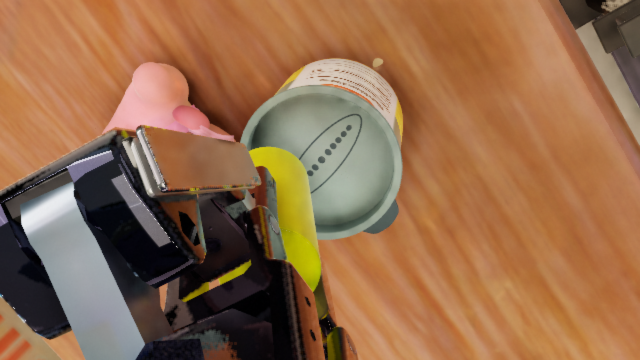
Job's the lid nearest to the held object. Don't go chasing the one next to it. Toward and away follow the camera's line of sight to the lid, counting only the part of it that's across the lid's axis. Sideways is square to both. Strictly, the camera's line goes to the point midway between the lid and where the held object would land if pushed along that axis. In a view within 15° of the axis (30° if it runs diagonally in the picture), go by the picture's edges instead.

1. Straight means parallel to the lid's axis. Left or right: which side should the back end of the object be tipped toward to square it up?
Left
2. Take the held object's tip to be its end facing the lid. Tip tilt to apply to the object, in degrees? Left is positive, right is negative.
-13.0°
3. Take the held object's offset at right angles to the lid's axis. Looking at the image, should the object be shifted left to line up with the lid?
No
